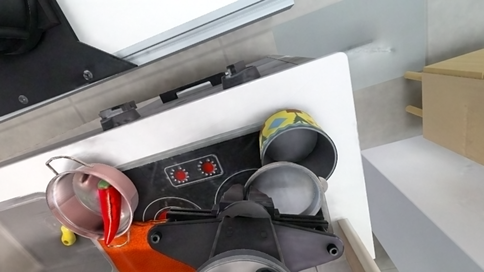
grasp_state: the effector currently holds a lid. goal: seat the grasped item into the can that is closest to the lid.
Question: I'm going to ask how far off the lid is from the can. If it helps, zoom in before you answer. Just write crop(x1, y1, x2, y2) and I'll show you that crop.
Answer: crop(200, 80, 380, 260)
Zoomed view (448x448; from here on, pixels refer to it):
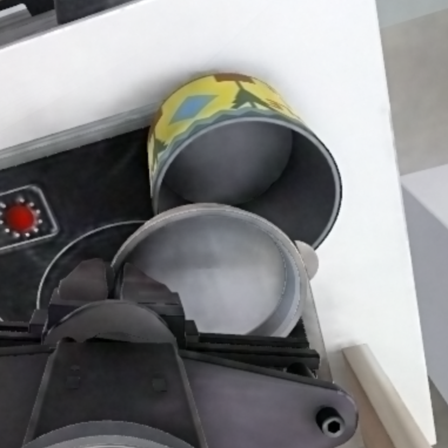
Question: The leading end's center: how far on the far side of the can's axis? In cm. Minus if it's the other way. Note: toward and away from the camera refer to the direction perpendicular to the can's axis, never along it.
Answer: 1.9
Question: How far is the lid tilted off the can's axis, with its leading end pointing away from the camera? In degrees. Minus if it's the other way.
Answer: 0.1
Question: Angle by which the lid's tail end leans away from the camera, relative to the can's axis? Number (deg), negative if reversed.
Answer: -0.1
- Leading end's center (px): (201, 277)
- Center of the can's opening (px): (245, 203)
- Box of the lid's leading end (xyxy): [116, 202, 288, 343]
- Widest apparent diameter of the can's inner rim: 179 px
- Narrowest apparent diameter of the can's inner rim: 151 px
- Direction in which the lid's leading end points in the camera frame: [0.04, -0.37, 0.93]
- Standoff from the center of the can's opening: 0.9 cm
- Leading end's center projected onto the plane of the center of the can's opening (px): (198, 262)
